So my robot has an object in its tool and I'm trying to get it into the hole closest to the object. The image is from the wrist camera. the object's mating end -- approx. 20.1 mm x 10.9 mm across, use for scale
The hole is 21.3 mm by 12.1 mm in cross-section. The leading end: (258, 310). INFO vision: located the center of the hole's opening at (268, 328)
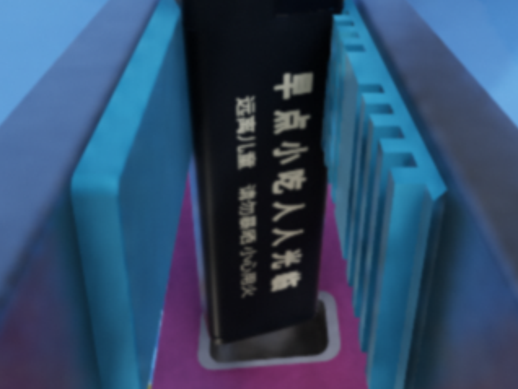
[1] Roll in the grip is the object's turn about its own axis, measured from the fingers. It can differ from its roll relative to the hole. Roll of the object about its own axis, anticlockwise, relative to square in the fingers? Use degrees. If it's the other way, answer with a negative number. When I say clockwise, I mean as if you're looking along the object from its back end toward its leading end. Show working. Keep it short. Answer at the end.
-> Across its leading end, its midline runs from (205, 324) to (310, 297)
Square in the fingers, that would run from (203, 311) to (313, 310)
So it's rolled about 16° anticlockwise
Answer: 16
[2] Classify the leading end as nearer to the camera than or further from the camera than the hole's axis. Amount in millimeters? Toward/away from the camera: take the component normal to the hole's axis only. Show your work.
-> Leading end at (258, 310), hole at (268, 328)
Gap along the axis ≈ 1.5 mm
Pushed straight in, it lands at (259, 315)
Its miss has a component of 14.2 px further from the camera
Scale that way ≈ 4.75 px/mm
Offset = 14.2 / 4.75 = 3.0 mm
Answer: Further, 3.0 mm
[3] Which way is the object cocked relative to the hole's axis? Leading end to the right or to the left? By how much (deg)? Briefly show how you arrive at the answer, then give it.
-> Leading end at (258, 310)
50 mm back along its center line: (258, 82)
If it were straight, that would be at (208, 89)
The difference has a component of 50.7 px to the right
At about 7.41 px/mm, that's 50.7 / 7.41 = 6.8 mm
Its back end leans asin(6.8 / 50) = 8° that way, so its leading end points to the left
Answer: Left, 8 deg
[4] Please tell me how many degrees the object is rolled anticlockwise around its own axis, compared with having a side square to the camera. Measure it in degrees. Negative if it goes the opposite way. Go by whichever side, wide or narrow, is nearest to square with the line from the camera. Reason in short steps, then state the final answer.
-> Across its leading end, its midline runs from (205, 324) to (310, 297)
Square to the camera, that would run from (203, 311) to (313, 310)
So it's rolled about 16° anticlockwise
Answer: 16
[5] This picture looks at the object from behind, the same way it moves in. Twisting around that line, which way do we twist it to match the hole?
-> Clockwise.
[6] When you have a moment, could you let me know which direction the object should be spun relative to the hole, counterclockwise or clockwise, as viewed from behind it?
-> Clockwise
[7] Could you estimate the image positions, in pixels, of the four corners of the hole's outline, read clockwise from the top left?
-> (212, 304), (324, 295), (329, 354), (208, 364)
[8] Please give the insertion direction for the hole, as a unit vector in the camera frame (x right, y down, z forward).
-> [0.13, 0.79, 0.59]
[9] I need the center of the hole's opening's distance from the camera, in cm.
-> 11.7 cm
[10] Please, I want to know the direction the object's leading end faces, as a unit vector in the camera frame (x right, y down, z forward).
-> [-0.01, 0.81, 0.58]
